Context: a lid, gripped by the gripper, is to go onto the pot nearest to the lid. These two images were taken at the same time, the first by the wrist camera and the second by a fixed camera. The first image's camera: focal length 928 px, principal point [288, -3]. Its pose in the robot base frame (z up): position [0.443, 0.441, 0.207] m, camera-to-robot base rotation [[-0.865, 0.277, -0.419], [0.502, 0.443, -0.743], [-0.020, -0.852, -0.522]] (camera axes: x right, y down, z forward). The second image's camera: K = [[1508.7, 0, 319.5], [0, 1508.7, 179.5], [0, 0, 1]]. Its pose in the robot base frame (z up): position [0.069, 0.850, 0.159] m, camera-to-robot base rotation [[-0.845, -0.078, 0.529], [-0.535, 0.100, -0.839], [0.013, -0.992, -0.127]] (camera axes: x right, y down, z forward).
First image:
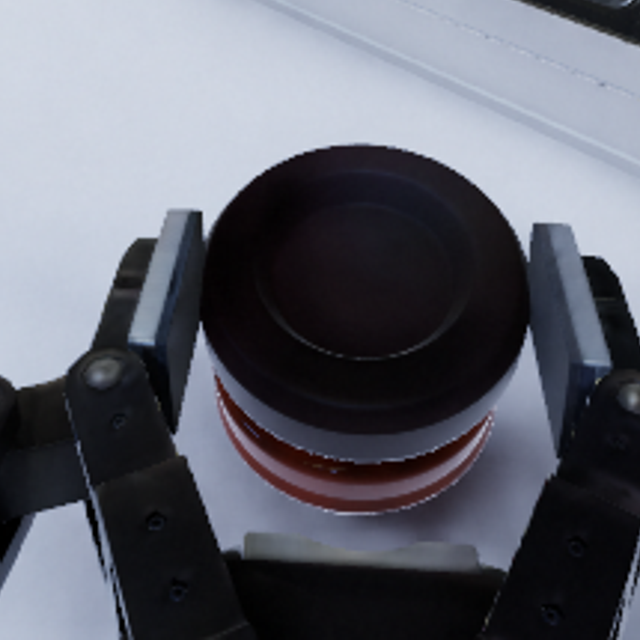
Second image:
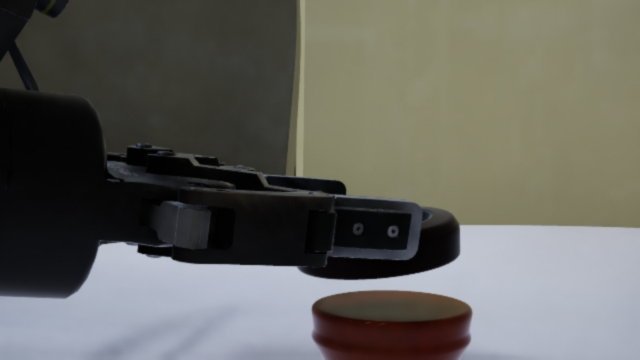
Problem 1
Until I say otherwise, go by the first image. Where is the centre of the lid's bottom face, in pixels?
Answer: [361, 306]
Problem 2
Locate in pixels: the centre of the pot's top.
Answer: [355, 337]
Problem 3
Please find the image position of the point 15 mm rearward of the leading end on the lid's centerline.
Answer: [361, 262]
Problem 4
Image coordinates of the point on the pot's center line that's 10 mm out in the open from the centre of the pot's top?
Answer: [356, 307]
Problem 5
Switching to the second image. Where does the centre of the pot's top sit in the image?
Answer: [392, 305]
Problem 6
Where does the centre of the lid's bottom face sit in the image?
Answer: [378, 261]
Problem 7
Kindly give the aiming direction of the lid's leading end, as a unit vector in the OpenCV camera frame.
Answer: [0.09, 0.98, 0.16]
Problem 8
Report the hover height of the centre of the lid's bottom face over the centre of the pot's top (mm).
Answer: 18.7 mm
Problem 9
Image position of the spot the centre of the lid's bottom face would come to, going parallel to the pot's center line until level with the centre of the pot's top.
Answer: [377, 306]
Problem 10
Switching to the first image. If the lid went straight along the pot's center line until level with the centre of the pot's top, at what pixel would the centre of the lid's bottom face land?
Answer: [359, 364]
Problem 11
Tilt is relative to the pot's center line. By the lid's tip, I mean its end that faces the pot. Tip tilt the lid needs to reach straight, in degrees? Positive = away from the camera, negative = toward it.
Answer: -6.3°
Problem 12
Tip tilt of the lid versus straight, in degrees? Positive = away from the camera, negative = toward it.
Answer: +6.3°
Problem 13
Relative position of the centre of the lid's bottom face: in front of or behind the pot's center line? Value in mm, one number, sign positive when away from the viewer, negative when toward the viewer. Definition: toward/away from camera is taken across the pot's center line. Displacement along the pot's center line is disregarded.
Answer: -6.9
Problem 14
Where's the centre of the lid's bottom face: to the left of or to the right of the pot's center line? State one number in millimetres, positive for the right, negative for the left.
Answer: 1.0
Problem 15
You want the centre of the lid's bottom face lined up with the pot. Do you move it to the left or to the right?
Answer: left
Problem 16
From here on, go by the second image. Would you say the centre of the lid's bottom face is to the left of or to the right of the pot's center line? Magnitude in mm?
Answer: left, 5.8 mm
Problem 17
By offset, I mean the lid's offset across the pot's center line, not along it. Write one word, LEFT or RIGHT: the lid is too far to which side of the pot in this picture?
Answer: LEFT
